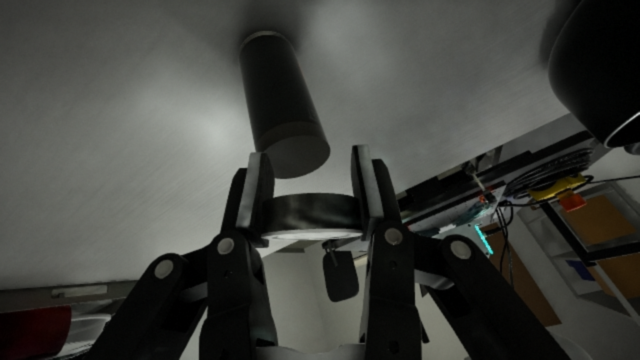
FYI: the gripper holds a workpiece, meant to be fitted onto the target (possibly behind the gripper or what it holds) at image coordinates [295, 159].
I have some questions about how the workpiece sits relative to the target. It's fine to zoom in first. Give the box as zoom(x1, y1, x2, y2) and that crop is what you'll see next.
zoom(140, 0, 430, 290)
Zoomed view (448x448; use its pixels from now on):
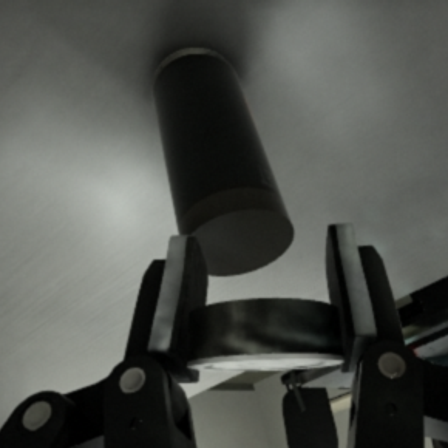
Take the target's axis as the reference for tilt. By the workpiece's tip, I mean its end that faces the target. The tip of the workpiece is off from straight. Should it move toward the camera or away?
away
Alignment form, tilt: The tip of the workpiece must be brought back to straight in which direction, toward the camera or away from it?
The tip must be brought back 10° away from the camera.
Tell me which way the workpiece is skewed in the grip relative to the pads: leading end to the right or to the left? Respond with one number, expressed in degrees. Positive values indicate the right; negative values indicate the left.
1
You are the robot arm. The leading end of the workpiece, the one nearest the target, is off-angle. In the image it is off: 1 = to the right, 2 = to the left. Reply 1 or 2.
1
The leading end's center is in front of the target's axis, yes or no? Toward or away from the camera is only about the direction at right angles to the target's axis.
yes
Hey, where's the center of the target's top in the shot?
[240, 246]
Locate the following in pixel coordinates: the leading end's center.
[265, 316]
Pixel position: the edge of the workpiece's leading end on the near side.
[256, 298]
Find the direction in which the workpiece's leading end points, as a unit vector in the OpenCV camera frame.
[-0.04, -0.95, 0.30]
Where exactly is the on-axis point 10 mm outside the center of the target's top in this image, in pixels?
[246, 270]
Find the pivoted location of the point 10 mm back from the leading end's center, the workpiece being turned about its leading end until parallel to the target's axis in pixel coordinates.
[275, 351]
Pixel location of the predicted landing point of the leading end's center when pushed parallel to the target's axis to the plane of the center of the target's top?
[235, 214]
